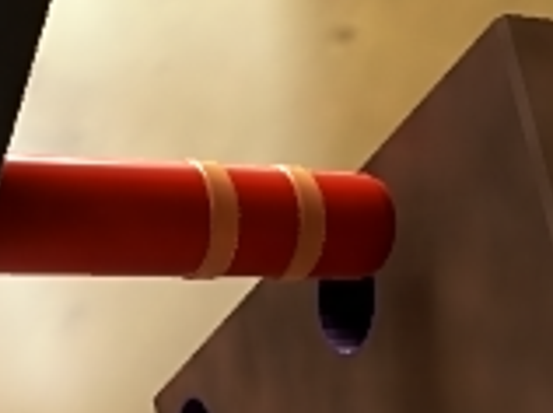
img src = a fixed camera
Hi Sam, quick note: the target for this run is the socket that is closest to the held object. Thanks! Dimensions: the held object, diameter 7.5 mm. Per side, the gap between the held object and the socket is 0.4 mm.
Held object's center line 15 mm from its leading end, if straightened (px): (188,222)
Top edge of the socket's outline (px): (346,242)
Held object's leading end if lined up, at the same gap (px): (324,298)
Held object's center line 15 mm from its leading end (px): (193,221)
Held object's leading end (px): (375,227)
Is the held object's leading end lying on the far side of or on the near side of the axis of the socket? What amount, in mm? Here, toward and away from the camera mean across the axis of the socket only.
Near side, 7.1 mm
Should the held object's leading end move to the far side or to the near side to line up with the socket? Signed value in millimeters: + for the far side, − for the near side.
7.1
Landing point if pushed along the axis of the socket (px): (398,228)
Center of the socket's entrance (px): (345,298)
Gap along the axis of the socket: 2.0 mm
